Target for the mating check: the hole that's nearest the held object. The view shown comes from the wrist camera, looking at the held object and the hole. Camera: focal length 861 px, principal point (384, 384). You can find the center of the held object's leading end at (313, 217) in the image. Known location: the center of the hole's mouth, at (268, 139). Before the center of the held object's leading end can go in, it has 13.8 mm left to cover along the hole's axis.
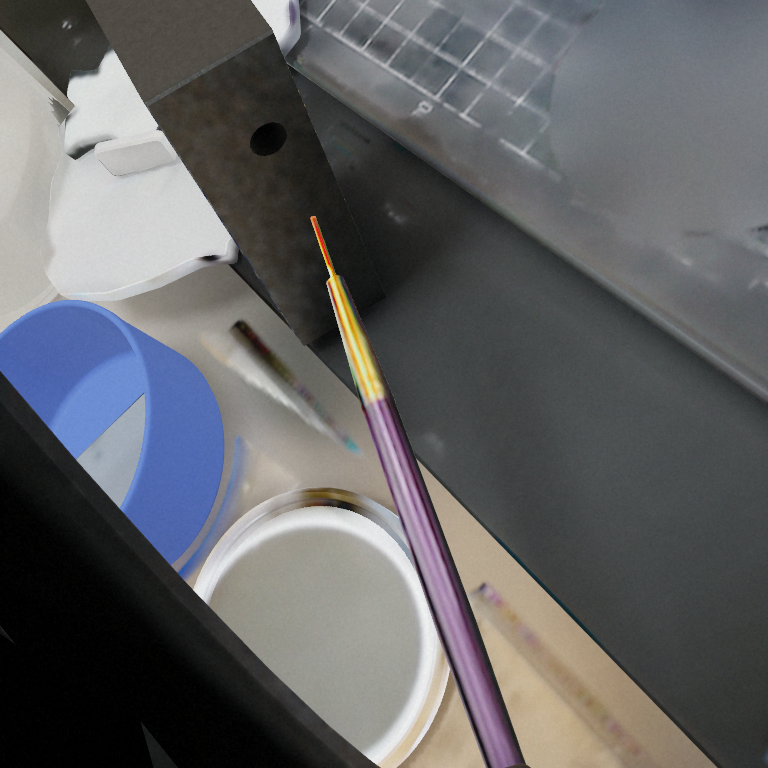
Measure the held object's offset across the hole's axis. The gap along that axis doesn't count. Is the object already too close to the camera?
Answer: No
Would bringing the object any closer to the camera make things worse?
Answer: No
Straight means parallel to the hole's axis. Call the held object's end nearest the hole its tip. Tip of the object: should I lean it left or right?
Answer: Left.
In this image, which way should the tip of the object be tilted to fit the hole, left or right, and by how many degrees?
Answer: Left, 12 degrees
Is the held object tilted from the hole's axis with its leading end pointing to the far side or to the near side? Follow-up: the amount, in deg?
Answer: near side, 8 degrees
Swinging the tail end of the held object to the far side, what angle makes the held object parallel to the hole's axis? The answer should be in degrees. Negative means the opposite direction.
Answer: -8
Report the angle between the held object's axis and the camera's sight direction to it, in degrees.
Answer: 59 degrees
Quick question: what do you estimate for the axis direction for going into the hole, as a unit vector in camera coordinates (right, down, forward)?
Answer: [-0.47, -0.74, 0.48]
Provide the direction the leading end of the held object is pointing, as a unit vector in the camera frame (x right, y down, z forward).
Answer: [-0.32, -0.89, 0.34]
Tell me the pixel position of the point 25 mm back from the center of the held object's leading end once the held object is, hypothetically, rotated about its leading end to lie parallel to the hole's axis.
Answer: (377, 316)
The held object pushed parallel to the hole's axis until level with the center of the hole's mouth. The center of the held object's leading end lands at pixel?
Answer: (281, 169)
